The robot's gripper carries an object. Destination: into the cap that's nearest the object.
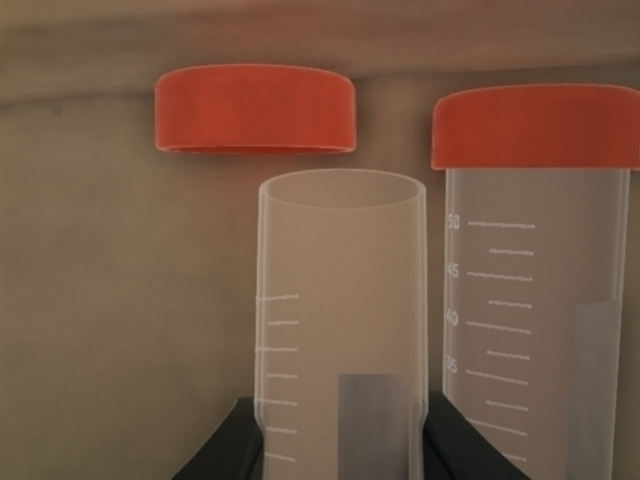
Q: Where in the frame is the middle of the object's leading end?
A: (342, 191)

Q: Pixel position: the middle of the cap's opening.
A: (257, 150)

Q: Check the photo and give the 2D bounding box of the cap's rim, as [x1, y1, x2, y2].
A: [165, 145, 347, 153]

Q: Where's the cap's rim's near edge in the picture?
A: (250, 145)

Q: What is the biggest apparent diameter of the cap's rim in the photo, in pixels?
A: 182

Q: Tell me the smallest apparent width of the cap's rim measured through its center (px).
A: 8

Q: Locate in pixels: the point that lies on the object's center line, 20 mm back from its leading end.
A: (341, 302)

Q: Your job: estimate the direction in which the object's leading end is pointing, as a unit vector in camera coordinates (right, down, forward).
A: [0.01, -0.99, 0.17]

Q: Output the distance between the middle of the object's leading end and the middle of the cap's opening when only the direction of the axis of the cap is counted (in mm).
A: 7

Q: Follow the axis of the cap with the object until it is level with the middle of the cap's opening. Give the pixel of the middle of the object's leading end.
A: (342, 150)

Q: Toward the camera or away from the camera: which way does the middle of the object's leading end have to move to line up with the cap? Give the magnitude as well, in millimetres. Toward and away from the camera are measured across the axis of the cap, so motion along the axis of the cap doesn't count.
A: Can't tell exactly from this view: somewhere between 7 mm toward and 3 mm away. A closer look or another angle would help.

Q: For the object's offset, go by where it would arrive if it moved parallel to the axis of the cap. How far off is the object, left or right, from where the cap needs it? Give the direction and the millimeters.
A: 15 mm right

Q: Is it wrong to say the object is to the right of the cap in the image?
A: No

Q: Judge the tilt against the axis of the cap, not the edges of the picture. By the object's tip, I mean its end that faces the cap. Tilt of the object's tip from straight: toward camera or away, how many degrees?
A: Away, 15°

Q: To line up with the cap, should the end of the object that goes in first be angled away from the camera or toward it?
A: toward

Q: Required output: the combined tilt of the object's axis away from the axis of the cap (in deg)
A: 15
